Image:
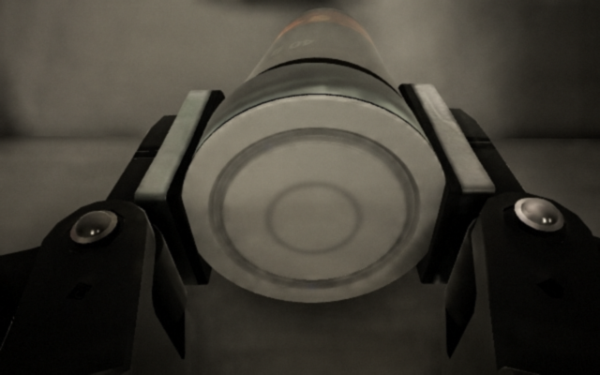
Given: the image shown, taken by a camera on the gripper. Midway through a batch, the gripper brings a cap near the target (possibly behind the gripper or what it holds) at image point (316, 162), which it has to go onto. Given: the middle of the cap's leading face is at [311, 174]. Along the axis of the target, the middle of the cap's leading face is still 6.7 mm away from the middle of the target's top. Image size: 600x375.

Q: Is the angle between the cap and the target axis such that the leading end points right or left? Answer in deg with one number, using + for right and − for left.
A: -4
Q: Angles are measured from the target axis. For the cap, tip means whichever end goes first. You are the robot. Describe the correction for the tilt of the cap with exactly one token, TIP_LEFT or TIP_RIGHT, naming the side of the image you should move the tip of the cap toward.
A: TIP_RIGHT
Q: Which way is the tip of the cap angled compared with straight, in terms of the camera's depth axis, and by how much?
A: Toward the camera, 5°
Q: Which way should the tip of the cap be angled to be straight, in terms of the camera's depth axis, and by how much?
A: Away from the camera, 5°
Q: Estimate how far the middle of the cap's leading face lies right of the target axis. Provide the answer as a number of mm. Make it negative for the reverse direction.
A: -0.7
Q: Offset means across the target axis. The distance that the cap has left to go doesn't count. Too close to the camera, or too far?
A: Too close.
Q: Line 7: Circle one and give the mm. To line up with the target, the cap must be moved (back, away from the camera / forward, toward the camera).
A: Back, away from the camera, 1.0 mm
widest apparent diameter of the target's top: 205 px
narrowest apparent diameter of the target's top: 184 px
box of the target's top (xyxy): [217, 56, 420, 242]
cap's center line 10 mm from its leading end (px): [313, 209]
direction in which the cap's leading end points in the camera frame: [0.00, -0.59, 0.80]
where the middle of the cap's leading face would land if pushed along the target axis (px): [313, 157]
